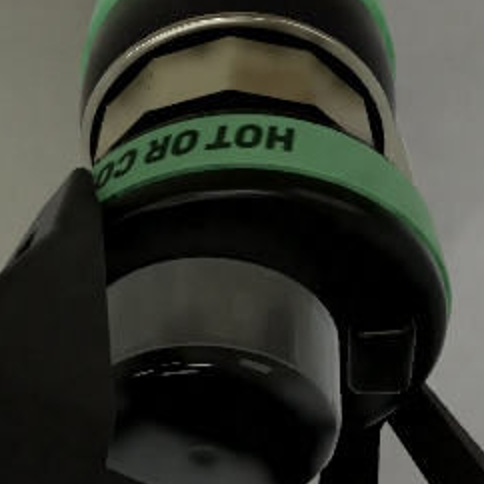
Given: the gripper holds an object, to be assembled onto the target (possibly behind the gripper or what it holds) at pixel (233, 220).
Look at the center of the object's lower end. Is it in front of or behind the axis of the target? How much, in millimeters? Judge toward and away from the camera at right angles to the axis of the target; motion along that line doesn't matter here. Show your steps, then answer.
Leading end at [240, 258], target at [233, 220]
Gap along the axis ≈ 15.8 mm
Pushed straight on, it lands at [240, 208]
Its miss has a component of 12.3 px toward the viewer
Scale that way ≈ 3.5 px/mm
Offset = 12.3 / 3.5 = 3.5 mm
Answer: In front, 3.5 mm

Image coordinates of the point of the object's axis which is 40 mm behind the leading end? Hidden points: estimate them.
[238, 423]

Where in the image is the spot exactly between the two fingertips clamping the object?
[229, 281]

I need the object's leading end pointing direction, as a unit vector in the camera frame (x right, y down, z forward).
[0.08, -0.70, 0.71]

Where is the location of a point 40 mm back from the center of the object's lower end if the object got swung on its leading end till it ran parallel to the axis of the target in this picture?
[240, 422]

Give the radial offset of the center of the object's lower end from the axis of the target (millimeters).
3.9 mm
